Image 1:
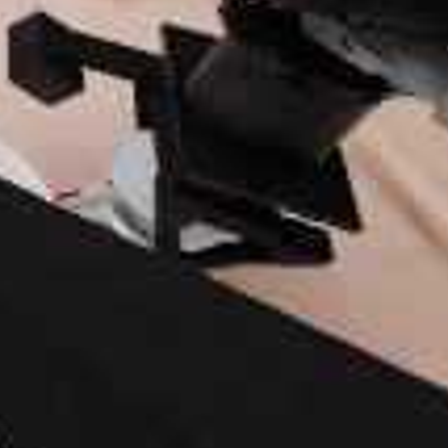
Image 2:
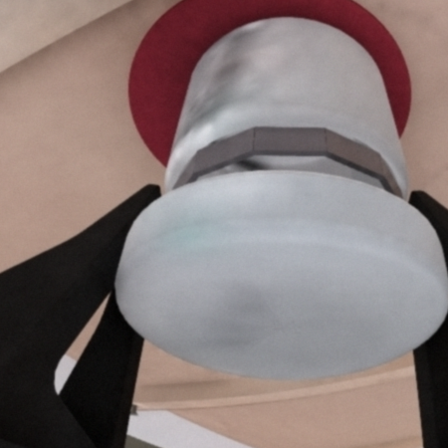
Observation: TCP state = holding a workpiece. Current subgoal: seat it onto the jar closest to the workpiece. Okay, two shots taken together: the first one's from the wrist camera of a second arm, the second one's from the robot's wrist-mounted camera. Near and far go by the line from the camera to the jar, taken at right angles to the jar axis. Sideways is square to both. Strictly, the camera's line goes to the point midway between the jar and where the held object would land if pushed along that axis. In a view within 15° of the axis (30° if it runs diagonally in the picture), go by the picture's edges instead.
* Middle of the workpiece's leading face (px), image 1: (170, 189)
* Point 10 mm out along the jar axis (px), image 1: (179, 200)
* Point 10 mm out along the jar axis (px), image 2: (287, 270)
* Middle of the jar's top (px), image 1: (168, 208)
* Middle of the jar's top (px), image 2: (287, 233)
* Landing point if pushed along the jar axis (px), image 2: (283, 211)
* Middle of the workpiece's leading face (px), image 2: (283, 278)
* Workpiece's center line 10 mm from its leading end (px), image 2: (281, 323)
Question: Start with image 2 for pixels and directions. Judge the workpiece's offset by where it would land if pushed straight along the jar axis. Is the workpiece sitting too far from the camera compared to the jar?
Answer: No
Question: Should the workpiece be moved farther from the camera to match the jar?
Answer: Yes
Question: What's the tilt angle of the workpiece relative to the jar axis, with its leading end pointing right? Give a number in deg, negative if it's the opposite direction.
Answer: 1
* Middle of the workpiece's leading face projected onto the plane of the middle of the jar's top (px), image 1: (151, 203)
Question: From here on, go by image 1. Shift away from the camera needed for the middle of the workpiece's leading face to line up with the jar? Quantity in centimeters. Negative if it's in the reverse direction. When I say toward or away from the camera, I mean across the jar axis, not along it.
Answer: 0.6
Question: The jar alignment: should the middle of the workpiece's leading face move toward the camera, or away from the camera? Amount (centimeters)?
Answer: Away, 0.6 cm
